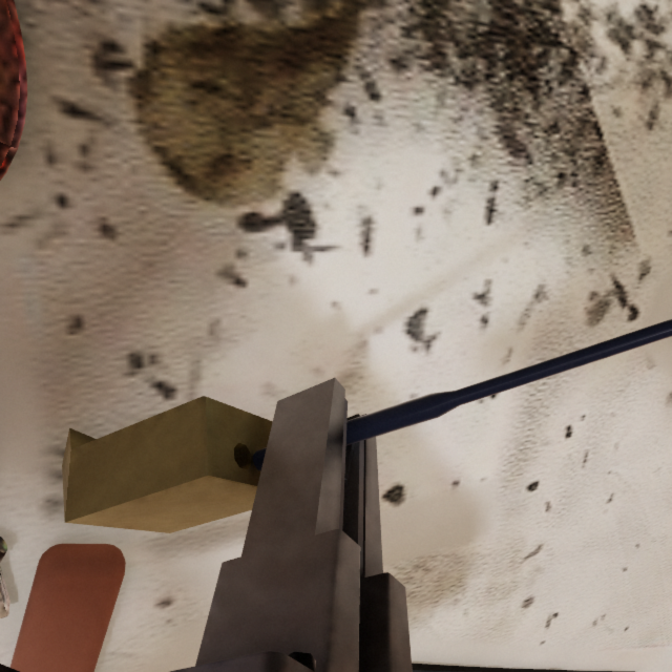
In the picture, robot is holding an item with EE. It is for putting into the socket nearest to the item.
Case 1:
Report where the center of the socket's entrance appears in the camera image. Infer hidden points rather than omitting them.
x=242, y=456
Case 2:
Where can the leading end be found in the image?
x=259, y=461
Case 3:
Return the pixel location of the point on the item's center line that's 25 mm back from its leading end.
x=348, y=432
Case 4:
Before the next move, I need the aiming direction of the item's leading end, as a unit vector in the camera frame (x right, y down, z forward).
[-0.84, 0.34, 0.42]
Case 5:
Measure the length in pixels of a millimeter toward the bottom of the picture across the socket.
4.3
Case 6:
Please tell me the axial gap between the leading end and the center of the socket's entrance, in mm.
0.7
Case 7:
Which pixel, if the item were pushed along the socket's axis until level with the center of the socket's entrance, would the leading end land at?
x=257, y=461
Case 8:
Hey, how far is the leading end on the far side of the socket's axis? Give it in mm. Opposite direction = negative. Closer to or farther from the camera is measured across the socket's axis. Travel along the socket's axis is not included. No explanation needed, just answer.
4.9
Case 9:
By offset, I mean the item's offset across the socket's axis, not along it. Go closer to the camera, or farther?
Closer.
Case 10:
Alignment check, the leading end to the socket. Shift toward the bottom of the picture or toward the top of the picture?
up
